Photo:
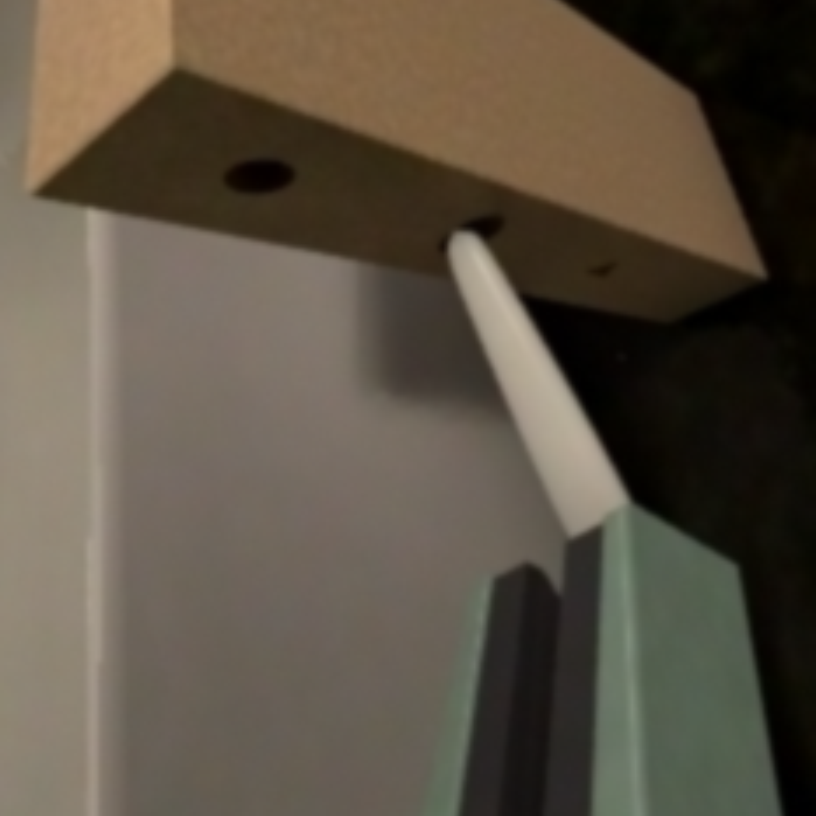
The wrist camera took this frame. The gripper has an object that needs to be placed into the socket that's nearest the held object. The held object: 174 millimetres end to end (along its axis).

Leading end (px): [456, 232]
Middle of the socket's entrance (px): [472, 234]
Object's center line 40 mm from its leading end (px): [572, 465]

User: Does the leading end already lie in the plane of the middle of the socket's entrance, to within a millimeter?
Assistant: Yes
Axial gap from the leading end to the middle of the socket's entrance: 1.0 mm
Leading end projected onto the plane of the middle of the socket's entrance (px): [455, 227]

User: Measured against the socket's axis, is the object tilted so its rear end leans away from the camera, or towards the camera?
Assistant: Away

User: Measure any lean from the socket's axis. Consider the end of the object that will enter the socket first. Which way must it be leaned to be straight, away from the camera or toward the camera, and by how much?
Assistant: Away from the camera, 13°

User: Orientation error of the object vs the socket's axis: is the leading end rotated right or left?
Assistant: Left

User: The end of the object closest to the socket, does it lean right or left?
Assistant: It leans left.
